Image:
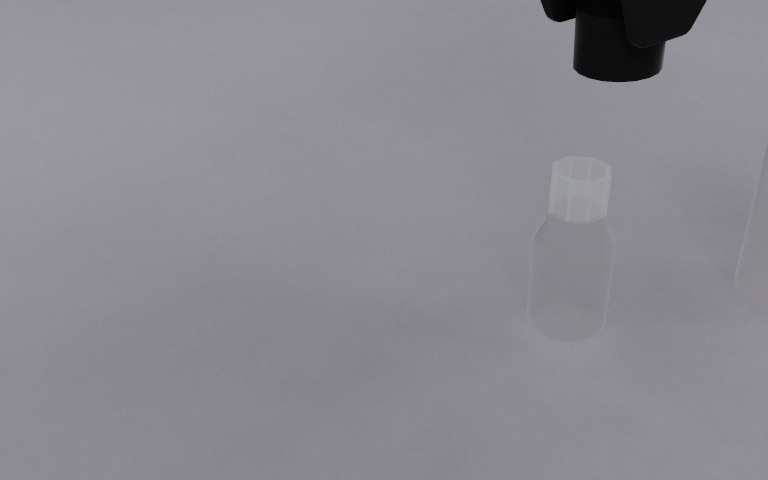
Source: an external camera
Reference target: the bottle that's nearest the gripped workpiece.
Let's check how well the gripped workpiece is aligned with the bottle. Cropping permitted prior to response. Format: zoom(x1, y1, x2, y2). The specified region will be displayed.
zoom(458, 0, 768, 310)
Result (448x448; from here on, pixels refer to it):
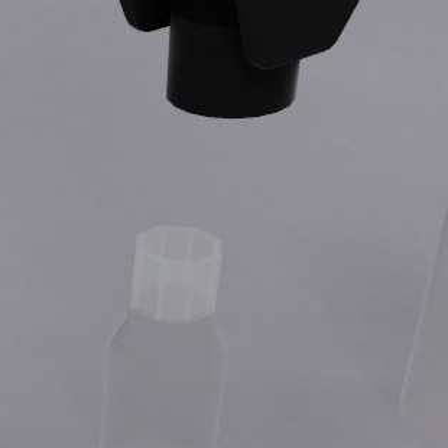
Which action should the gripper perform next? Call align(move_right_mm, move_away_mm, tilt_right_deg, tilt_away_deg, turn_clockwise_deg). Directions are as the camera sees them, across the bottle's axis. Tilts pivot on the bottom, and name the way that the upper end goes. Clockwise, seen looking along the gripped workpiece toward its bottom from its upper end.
align(-4.8, -1.4, 2, 3, 0)
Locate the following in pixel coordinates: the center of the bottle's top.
[179, 244]
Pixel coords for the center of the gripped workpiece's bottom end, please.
[229, 95]
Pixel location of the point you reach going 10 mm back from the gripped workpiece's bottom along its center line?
[236, 28]
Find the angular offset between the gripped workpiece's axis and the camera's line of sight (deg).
68
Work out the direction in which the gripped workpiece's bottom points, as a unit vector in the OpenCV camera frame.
[0.08, 0.82, 0.56]
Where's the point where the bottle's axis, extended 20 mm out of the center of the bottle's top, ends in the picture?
[192, 124]
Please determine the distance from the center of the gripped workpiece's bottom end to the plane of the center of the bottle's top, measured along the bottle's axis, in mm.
24
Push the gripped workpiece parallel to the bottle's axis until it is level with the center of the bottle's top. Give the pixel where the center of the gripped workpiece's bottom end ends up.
[211, 243]
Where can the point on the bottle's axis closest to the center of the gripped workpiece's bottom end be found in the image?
[195, 96]
